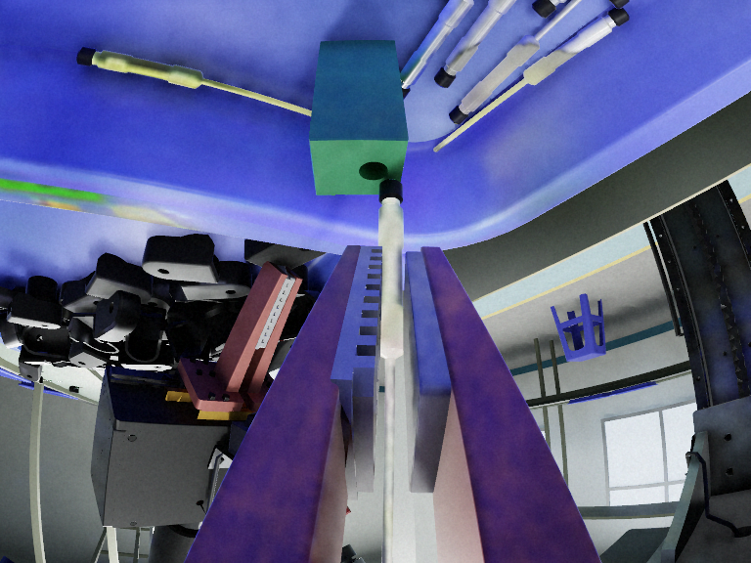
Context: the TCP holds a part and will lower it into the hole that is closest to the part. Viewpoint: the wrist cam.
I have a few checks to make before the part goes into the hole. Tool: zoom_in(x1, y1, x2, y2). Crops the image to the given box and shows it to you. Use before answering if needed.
zoom_in(270, 100, 460, 290)
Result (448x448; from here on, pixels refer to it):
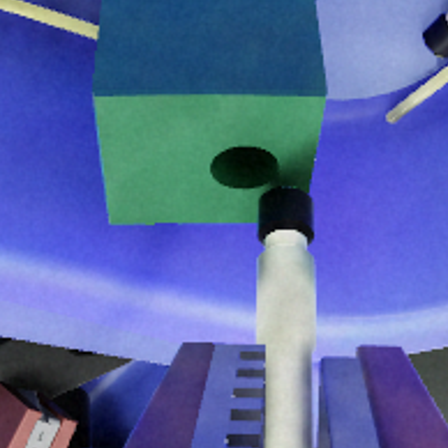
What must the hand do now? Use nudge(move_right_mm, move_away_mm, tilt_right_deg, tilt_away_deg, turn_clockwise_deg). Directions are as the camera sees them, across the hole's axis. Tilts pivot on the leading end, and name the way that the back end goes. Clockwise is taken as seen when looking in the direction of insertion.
nudge(-4.0, -4.1, 3, 1, 0)
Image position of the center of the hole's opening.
x=244, y=168
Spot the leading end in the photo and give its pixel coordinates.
x=285, y=199
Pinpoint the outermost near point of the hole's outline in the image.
x=242, y=145
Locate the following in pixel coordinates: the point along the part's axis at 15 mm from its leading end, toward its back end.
x=285, y=320
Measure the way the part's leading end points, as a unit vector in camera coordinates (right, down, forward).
[0.02, -0.91, 0.40]
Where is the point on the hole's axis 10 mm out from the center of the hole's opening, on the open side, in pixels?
x=248, y=247
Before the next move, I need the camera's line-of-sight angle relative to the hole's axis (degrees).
50
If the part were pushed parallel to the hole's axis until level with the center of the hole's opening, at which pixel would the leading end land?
x=284, y=190
